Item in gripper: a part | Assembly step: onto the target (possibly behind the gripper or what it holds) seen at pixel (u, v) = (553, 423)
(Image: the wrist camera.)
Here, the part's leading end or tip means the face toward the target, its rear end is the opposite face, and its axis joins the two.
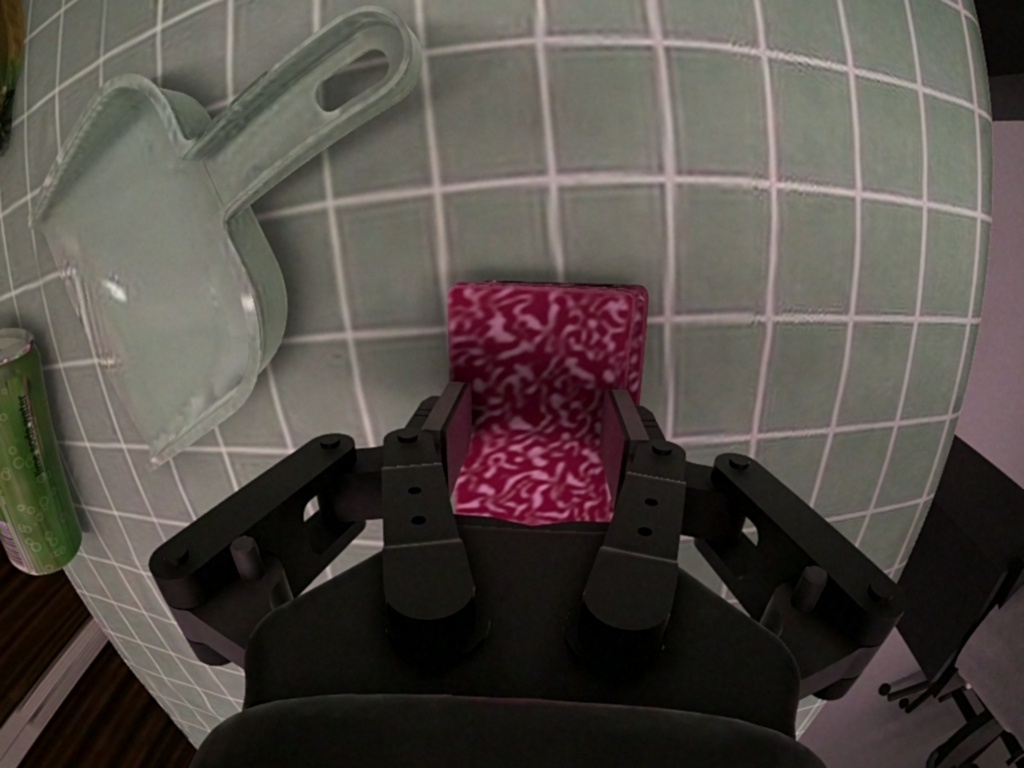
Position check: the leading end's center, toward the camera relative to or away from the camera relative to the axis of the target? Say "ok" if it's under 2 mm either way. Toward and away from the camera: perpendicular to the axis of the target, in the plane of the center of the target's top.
Toward
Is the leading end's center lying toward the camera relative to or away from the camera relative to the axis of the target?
Toward
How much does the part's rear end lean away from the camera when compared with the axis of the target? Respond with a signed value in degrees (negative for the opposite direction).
1
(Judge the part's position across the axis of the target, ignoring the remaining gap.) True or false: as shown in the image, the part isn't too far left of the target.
False
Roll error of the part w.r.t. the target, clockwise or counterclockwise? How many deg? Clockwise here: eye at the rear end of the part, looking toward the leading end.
Clockwise, 1°
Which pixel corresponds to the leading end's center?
(537, 415)
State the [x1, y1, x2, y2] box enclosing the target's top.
[465, 291, 649, 527]
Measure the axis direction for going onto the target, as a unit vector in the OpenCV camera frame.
[0.05, -0.37, 0.93]
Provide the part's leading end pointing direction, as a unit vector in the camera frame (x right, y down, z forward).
[0.06, -0.39, 0.92]
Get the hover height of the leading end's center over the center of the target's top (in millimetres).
1 mm
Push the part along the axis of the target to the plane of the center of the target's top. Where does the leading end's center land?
(537, 414)
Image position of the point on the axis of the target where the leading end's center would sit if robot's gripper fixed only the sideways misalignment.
(553, 424)
